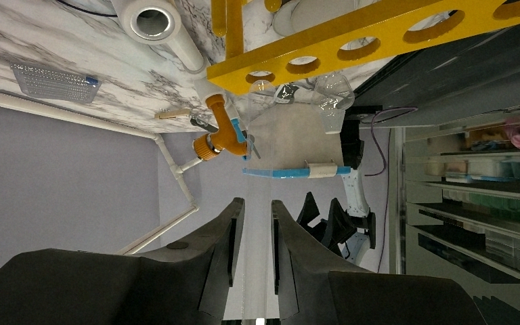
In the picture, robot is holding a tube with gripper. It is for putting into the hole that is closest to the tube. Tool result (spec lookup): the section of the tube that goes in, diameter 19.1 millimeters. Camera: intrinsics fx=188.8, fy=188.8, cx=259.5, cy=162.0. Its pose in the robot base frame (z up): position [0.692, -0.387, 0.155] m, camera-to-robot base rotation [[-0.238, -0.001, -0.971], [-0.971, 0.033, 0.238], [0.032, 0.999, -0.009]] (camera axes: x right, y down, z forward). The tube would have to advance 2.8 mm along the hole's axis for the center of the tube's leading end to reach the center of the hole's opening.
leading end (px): (262, 80)
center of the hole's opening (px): (260, 78)
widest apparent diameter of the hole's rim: 30 px
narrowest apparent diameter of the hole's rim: 14 px
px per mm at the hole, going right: 1.4
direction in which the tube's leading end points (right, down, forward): [0.04, -1.00, -0.07]
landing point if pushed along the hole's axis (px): (262, 76)

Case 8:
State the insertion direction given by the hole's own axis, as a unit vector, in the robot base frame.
[0.00, 0.00, -1.00]

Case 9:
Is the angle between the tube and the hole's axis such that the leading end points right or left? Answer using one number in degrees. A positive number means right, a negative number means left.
+4.0

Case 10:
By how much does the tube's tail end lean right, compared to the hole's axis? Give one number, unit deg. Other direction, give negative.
-4.0

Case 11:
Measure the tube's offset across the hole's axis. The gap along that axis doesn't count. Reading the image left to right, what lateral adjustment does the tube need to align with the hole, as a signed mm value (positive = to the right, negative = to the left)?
-1.6 mm

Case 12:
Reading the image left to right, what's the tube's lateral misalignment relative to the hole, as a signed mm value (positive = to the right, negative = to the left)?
+1.6 mm

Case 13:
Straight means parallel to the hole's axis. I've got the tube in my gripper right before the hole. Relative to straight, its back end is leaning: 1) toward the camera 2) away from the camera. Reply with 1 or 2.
2

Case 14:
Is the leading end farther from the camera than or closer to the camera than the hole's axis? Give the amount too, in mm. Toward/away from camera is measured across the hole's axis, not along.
closer, 2.4 mm

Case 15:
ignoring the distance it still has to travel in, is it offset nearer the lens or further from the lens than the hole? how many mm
nearer the lens, 2.4 mm
